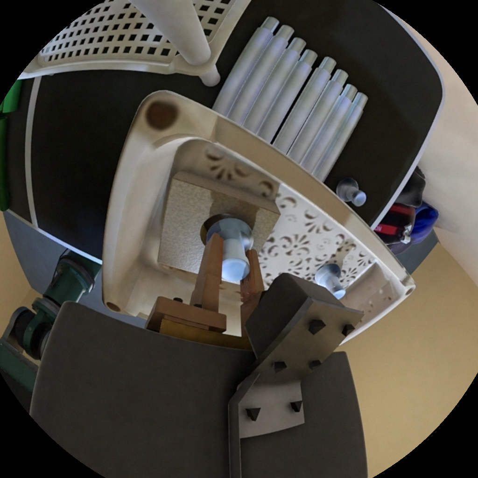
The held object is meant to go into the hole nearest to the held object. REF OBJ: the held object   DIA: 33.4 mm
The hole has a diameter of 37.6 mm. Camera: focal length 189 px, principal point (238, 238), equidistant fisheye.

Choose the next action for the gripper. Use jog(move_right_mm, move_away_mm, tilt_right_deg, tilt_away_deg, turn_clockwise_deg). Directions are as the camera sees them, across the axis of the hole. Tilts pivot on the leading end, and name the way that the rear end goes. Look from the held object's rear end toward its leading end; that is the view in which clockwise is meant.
jog(-4.1, 2.5, -5, 1, 0)
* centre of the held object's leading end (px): (229, 238)
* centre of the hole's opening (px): (224, 235)
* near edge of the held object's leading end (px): (231, 218)
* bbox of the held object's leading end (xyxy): [206, 218, 252, 256]
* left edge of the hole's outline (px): (199, 234)
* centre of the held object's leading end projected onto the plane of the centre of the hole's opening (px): (229, 233)
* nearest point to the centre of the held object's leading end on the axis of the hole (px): (223, 241)
